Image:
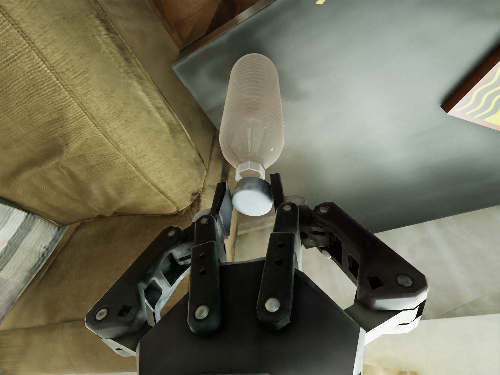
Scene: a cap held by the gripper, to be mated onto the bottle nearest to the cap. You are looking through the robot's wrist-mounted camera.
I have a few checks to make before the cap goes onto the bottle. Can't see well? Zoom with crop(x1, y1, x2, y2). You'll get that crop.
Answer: crop(200, 100, 300, 200)
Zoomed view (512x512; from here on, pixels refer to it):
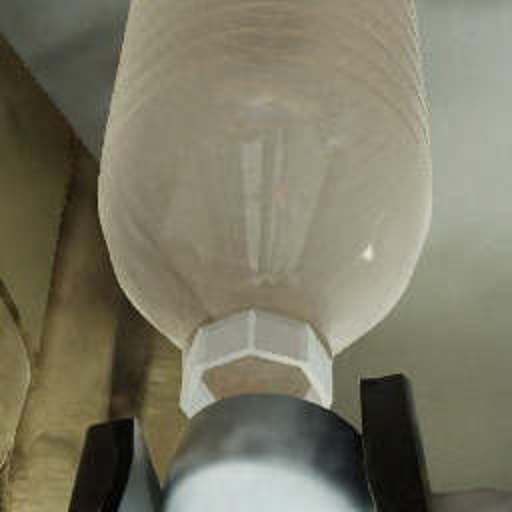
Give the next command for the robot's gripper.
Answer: Tilt the cap's back end 9.5 deg right, pivoting on its leading end. Shift the cap 3.5 mm left and 7.2 mm to the far side. Then guide it straight on.
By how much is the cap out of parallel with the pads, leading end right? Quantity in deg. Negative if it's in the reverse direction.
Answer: 12.0
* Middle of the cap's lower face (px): [277, 466]
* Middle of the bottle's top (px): [255, 403]
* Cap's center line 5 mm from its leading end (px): [271, 491]
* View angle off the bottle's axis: 45.3 deg
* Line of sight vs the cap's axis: 47.3 deg
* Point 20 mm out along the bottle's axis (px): [252, 498]
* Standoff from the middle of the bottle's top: 19.9 mm
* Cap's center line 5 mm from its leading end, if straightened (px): [276, 492]
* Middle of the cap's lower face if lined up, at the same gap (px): [252, 497]
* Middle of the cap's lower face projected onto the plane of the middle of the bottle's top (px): [278, 372]
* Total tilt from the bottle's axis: 9.7 deg
